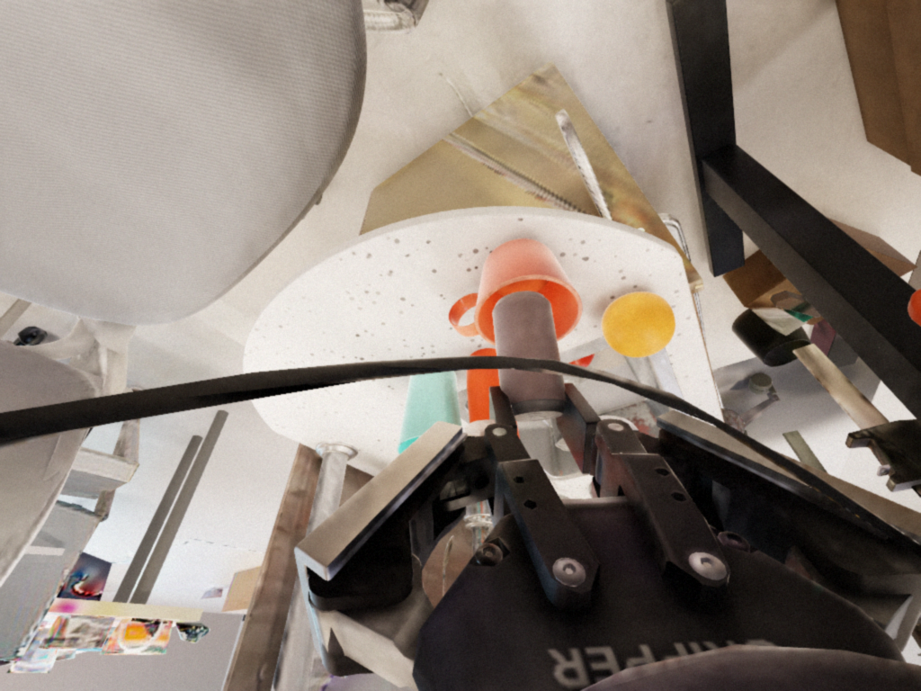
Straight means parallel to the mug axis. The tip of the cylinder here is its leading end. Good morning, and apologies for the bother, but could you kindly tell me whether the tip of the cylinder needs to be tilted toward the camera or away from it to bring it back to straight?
Away

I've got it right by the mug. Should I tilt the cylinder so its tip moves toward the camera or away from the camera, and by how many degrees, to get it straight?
Tip away from the camera, 19°

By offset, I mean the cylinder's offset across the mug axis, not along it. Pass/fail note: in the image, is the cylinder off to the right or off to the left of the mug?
Off to the left

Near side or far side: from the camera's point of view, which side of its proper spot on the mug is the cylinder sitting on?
Near side

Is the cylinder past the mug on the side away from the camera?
No
